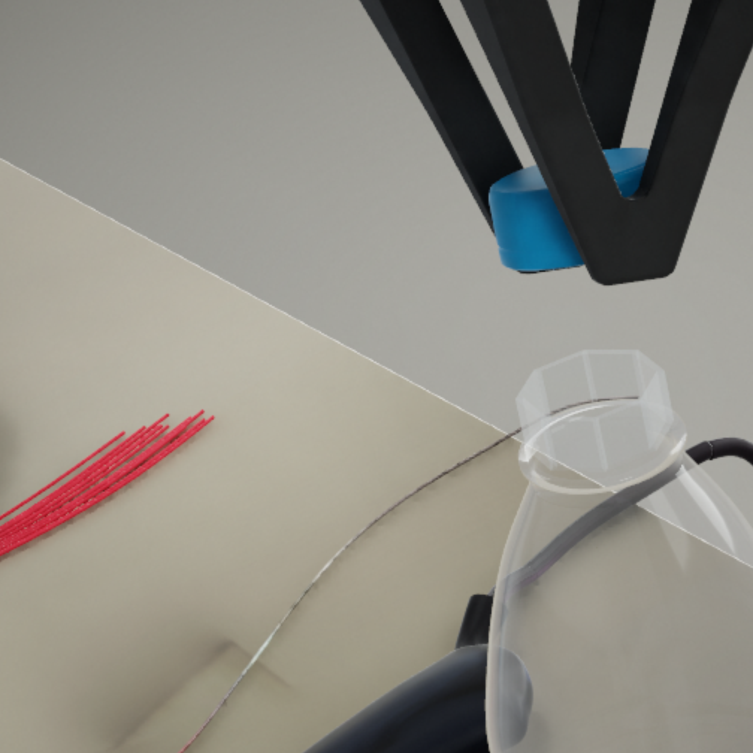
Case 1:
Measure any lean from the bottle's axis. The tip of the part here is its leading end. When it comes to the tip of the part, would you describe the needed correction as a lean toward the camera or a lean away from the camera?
Away
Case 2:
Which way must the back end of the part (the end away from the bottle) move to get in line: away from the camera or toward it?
Toward it
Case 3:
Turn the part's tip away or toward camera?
away
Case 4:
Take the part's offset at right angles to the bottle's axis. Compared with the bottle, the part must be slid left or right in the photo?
Left
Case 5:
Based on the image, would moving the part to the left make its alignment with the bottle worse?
No
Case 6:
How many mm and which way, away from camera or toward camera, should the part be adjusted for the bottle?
7.9 mm toward the camera.
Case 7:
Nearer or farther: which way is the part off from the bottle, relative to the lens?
Farther
